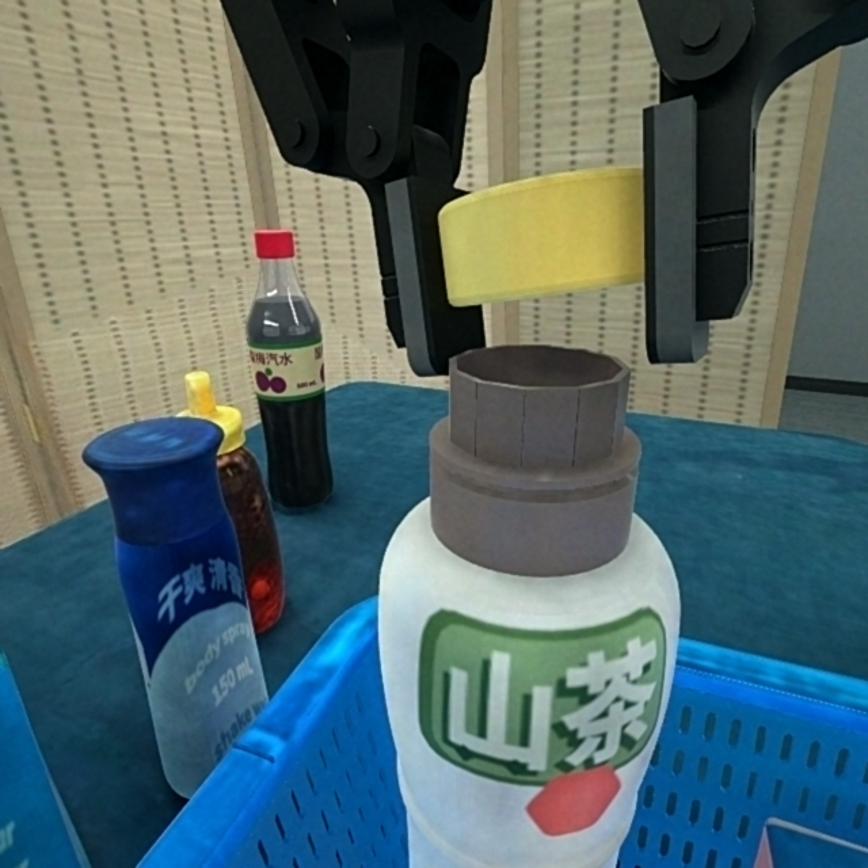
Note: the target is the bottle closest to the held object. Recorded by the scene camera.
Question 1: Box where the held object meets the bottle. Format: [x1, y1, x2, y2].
[360, 150, 690, 480]
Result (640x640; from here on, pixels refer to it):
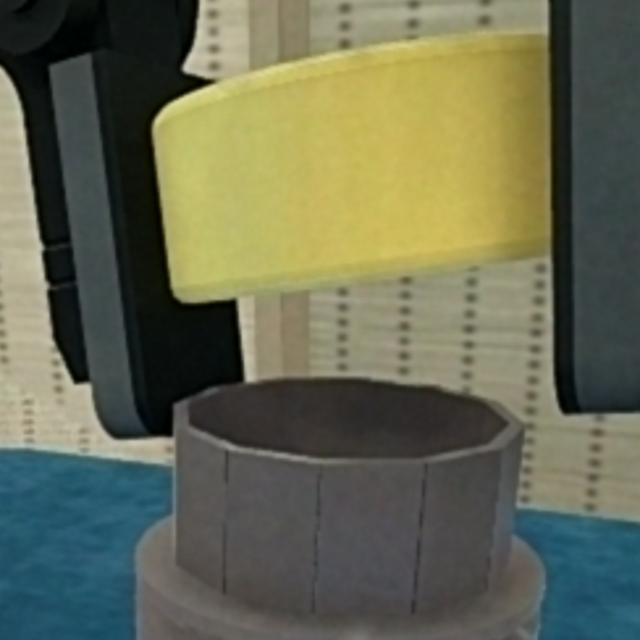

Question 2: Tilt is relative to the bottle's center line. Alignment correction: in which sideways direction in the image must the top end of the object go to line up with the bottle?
Right

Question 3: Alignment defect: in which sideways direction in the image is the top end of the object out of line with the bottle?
Left

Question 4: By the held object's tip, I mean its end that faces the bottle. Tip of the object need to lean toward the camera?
No

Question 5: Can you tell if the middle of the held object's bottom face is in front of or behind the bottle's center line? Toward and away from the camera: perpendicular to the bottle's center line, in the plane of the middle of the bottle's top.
Behind

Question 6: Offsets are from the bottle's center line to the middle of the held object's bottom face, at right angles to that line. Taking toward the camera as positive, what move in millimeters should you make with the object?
5.3 mm
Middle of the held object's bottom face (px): [374, 277]
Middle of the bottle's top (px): [343, 414]
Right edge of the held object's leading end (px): [588, 249]
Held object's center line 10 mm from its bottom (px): [365, 172]
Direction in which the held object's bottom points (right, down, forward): [0.13, 0.96, 0.23]
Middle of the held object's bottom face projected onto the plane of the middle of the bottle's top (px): [366, 402]
